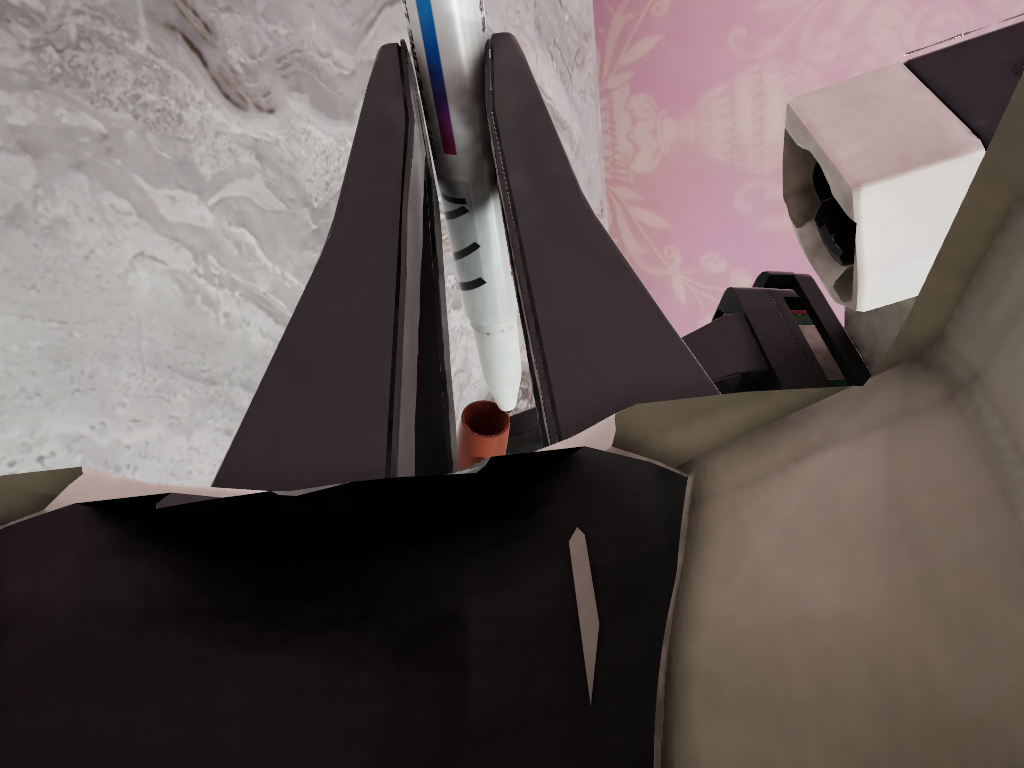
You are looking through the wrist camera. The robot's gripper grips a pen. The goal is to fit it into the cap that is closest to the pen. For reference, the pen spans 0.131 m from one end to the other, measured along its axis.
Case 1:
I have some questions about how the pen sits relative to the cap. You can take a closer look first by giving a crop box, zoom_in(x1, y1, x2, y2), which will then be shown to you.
zoom_in(440, 320, 610, 490)
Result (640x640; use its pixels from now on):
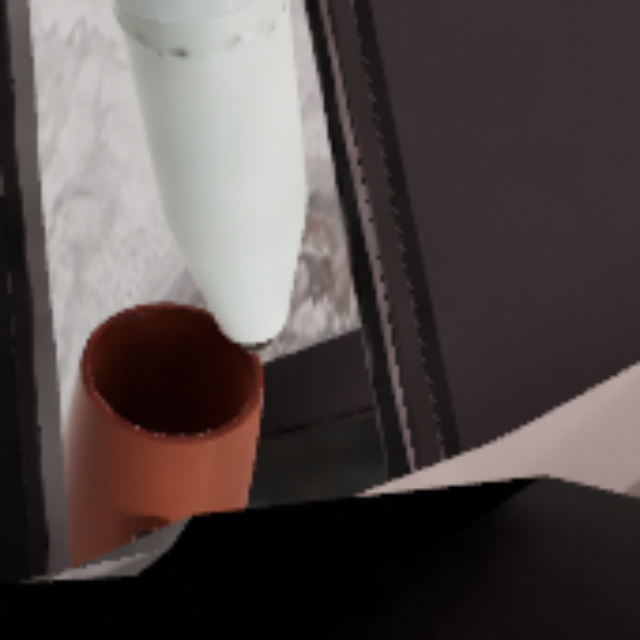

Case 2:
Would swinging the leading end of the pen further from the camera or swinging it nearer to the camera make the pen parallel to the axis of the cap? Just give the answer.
Nearer

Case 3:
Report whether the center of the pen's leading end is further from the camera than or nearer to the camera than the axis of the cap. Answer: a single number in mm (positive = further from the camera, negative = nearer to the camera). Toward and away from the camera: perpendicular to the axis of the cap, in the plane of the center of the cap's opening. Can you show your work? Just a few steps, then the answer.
Leading end at [257, 345], cap at [172, 370]
Gap along the axis ≈ 4.9 mm
Pushed straight in, it lands at [245, 401]
Its miss has a component of 15.5 px nearer to the camera
Scale that way ≈ 13.2 px/mm
Offset = 15.5 / 13.2 = 1.2 mm
Answer: -1.2

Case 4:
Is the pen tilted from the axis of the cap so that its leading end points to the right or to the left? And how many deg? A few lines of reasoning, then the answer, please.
Leading end at [257, 345]
20 mm back along its center line: [219, 109]
If it were straight, that would be at [311, 92]
The difference has a component of 87.6 px to the left
At about 19.55 px/mm, that's 87.6 / 19.55 = 4.5 mm
Its back end leans asin(4.5 / 20) = 13° that way, so its leading end points to the right
Answer: 13° right

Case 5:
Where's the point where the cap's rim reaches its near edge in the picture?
[159, 432]

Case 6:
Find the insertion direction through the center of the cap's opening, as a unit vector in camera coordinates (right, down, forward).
[-0.14, 0.67, 0.72]

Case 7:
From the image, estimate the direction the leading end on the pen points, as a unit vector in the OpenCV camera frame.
[0.09, 0.63, 0.77]

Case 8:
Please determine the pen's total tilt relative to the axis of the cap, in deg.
14
